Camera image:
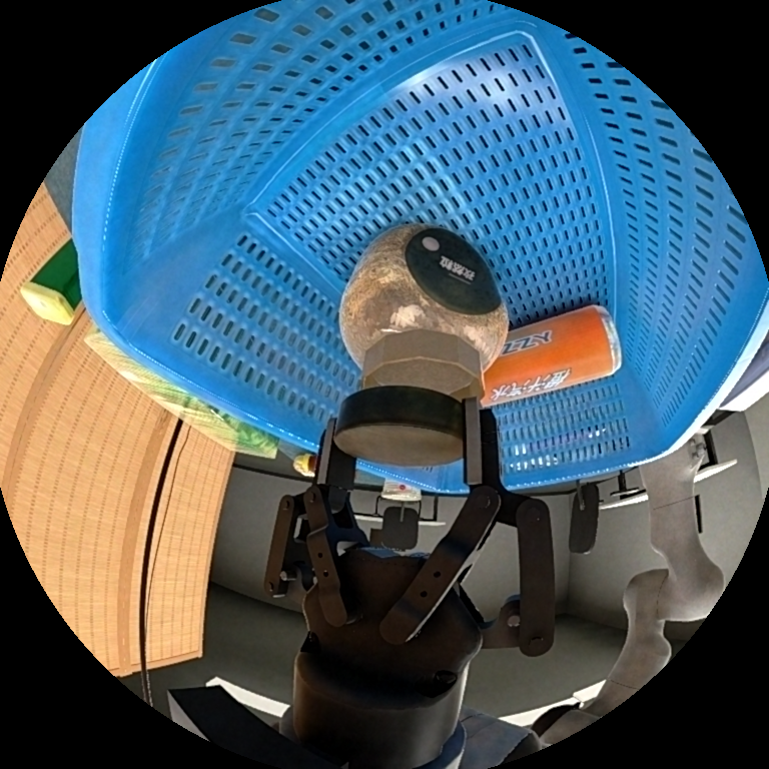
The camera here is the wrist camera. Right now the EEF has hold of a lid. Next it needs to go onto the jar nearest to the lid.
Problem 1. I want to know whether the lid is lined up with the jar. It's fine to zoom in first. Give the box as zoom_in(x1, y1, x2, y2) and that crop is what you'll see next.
zoom_in(310, 270, 590, 550)
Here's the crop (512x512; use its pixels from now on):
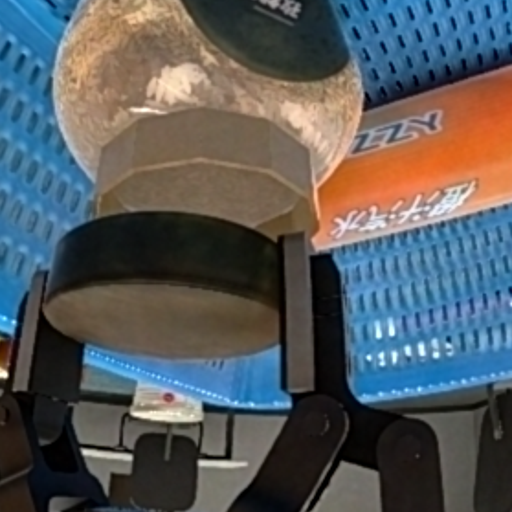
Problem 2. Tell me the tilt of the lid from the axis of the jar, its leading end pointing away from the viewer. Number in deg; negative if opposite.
1
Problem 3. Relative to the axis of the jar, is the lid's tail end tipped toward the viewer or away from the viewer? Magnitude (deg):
toward, 1 degree
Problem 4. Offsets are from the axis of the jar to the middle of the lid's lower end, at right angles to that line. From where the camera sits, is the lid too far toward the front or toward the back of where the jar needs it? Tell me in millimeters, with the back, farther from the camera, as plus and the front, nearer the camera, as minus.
+14.7 mm
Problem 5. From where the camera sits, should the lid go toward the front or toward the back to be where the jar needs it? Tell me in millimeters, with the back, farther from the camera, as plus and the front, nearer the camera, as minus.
-14.7 mm
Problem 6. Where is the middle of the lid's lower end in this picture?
[172, 270]
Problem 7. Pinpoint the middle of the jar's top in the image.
[203, 227]
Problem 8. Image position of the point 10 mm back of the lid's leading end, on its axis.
[169, 304]
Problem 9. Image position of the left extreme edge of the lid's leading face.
[56, 262]
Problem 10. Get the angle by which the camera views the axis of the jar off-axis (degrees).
61 degrees
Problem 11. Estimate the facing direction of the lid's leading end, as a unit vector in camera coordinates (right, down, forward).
[0.10, -0.85, 0.51]
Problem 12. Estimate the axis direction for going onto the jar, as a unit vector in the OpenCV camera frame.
[0.10, -0.86, 0.50]
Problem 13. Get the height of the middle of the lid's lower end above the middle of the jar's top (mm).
5.9 mm
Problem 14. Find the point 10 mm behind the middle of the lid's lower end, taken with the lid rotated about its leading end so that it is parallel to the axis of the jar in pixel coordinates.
[169, 304]
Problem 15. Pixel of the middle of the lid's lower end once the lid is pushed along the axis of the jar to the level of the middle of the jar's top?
[174, 251]
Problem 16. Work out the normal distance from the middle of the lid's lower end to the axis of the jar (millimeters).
16.5 mm
